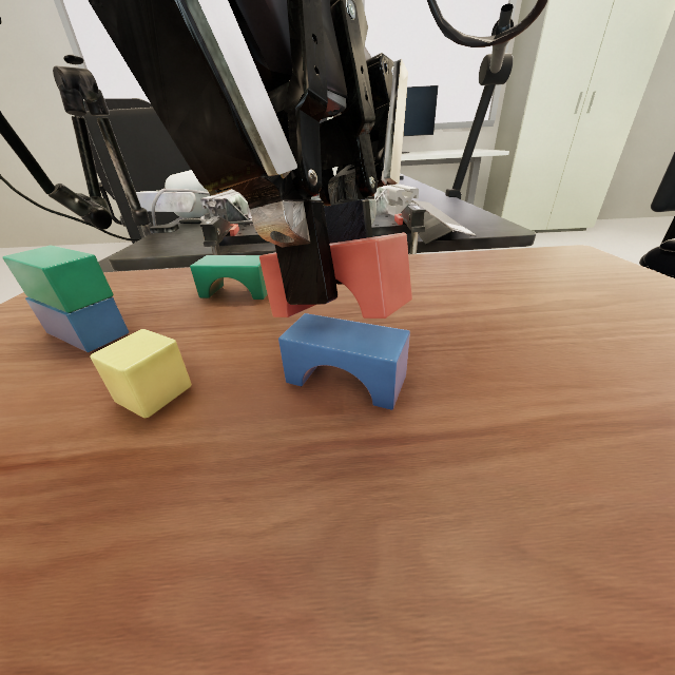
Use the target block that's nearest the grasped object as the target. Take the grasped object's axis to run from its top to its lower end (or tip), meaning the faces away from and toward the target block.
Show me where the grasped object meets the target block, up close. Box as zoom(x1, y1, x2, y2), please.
zoom(200, 150, 480, 430)
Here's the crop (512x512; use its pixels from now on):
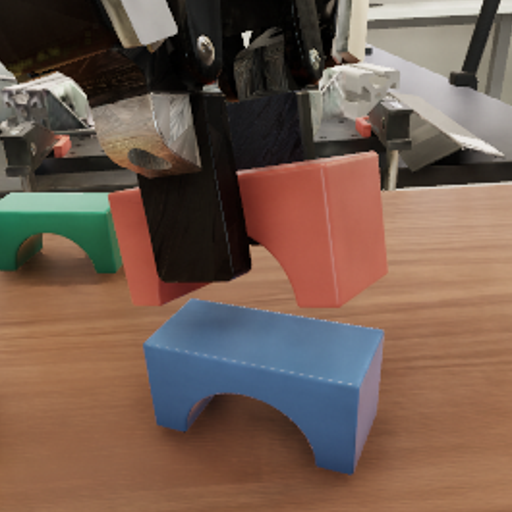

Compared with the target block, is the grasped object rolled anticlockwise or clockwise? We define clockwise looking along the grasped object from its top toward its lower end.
Clockwise

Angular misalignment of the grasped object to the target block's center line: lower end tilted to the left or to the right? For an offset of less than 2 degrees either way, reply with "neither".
Right

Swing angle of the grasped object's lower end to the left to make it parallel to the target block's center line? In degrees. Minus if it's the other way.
6

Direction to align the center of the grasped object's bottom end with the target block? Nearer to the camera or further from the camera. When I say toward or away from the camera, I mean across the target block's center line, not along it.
Further

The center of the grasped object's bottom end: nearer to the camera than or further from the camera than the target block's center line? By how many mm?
Nearer, 3 mm

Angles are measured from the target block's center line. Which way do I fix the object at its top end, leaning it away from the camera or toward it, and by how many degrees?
Toward the camera, 14°

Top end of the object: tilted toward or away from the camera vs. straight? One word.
away

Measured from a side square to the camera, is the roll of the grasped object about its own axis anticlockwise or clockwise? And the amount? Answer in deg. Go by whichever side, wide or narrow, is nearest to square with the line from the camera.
Clockwise, 34 degrees
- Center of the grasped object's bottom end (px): [255, 291]
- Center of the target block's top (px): [263, 336]
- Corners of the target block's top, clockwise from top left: [139, 343], [190, 296], [386, 328], [359, 388]
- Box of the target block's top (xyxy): [139, 296, 386, 388]
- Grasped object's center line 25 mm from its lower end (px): [240, 191]
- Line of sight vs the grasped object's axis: 77 degrees
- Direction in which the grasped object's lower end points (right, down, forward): [0.15, 0.94, 0.31]
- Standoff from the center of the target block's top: 15 mm
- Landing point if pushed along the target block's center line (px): [258, 341]
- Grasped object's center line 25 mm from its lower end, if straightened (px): [251, 194]
